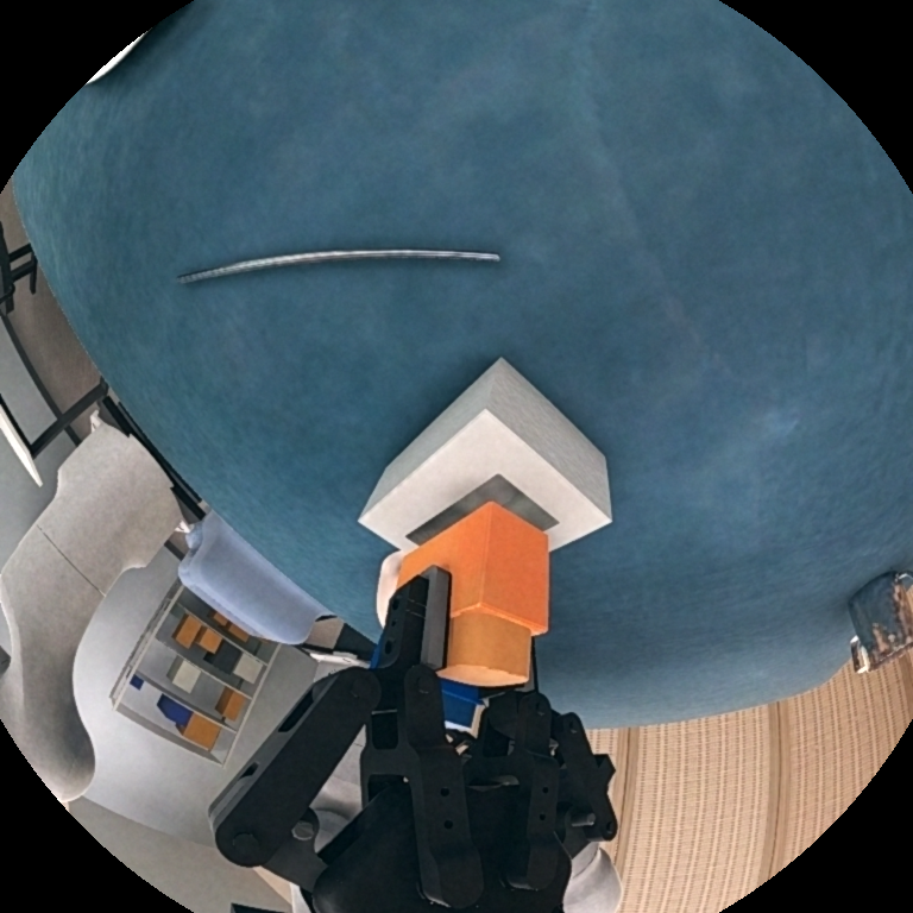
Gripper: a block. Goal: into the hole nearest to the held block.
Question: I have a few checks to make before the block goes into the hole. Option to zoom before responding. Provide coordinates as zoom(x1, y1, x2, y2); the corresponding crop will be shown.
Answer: zoom(330, 360, 650, 680)
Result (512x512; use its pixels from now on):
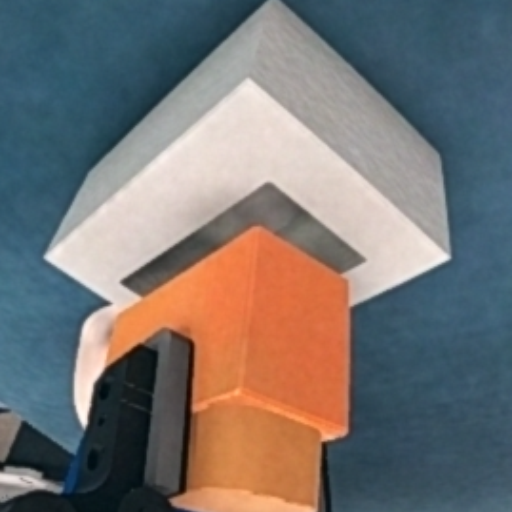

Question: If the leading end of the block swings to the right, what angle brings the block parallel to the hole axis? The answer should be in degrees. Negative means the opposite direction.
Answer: 5.4

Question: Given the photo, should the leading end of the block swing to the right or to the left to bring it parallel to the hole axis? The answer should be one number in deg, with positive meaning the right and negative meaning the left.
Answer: 5.4

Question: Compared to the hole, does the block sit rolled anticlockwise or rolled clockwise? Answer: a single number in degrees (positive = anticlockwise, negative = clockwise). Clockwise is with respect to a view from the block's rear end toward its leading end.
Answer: 1.0

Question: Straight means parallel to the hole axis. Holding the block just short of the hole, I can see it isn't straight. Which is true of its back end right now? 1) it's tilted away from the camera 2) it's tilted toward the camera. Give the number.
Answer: 1

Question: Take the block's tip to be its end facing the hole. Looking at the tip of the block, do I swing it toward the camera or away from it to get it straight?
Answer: Away

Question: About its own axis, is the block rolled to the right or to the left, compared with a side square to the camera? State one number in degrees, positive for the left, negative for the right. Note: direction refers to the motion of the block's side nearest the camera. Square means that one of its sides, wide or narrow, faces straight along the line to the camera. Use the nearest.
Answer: -34.8

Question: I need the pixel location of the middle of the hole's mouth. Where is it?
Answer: (232, 274)

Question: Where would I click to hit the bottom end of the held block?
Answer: (223, 301)

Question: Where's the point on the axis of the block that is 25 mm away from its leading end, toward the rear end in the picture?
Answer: (210, 387)

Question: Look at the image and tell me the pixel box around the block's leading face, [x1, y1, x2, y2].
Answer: [116, 224, 350, 354]

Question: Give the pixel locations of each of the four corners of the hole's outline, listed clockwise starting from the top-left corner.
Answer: (118, 282), (268, 180), (368, 260), (206, 338)

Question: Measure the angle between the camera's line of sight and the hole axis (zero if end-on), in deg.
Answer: 53.0

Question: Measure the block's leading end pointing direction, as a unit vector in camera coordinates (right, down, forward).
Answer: [0.14, -0.69, 0.71]

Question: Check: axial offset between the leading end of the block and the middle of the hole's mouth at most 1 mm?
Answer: no

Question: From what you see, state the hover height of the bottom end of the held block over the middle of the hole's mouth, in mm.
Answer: 9.7

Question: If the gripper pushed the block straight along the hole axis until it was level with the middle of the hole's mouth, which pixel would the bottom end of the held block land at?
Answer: (230, 273)
